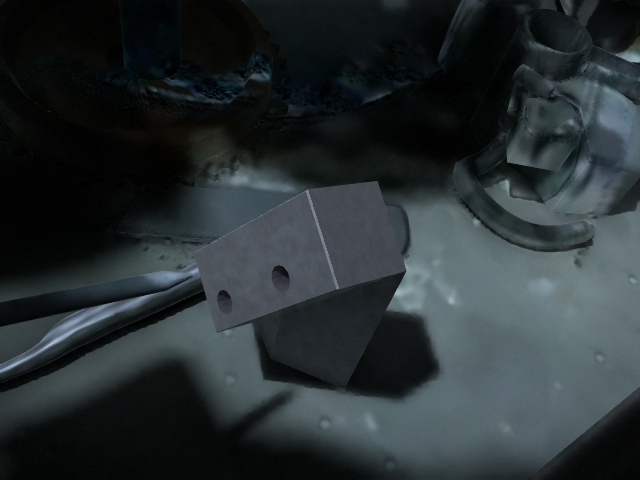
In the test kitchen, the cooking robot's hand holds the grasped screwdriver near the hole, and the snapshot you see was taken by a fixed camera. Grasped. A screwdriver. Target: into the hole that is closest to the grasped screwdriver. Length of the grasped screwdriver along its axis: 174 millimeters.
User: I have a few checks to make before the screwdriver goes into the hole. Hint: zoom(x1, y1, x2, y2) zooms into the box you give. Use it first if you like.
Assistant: zoom(60, 120, 330, 390)
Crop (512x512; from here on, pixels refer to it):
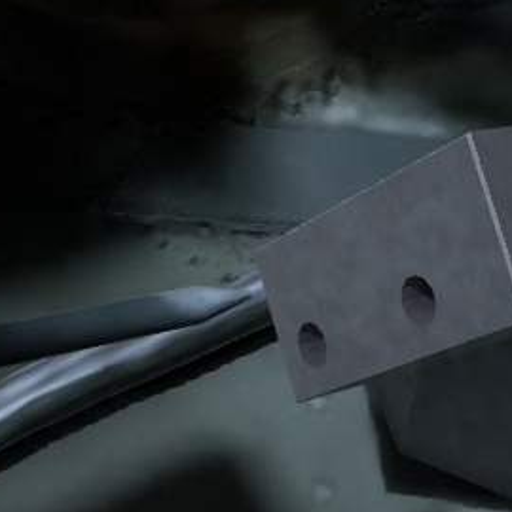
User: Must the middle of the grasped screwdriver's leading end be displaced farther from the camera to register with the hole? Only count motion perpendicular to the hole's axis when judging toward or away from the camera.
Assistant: No
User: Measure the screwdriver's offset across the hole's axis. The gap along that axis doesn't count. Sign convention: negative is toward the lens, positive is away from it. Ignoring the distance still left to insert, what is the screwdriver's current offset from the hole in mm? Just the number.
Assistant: 2
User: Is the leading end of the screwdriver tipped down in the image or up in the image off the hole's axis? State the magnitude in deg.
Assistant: 0°
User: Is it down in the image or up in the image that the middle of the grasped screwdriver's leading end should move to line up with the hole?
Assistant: Down
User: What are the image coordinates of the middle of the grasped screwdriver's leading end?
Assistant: x=249, y=294
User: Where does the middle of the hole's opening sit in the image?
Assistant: x=418, y=301
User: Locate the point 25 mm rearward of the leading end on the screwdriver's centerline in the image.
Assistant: x=76, y=330
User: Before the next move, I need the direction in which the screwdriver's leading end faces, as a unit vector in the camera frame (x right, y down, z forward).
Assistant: [0.72, -0.14, 0.68]
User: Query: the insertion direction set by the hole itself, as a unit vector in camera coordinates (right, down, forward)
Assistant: [0.72, -0.14, 0.68]
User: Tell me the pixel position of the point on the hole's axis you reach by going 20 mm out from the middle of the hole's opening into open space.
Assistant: x=309, y=327
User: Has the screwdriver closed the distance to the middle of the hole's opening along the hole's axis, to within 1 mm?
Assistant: No
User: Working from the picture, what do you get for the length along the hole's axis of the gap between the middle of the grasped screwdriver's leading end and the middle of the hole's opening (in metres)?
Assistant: 0.027 m
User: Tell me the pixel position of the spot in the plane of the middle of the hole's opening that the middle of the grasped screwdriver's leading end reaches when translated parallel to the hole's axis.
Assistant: x=402, y=262
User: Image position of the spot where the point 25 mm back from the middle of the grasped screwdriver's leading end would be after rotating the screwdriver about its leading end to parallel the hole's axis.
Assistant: x=76, y=330
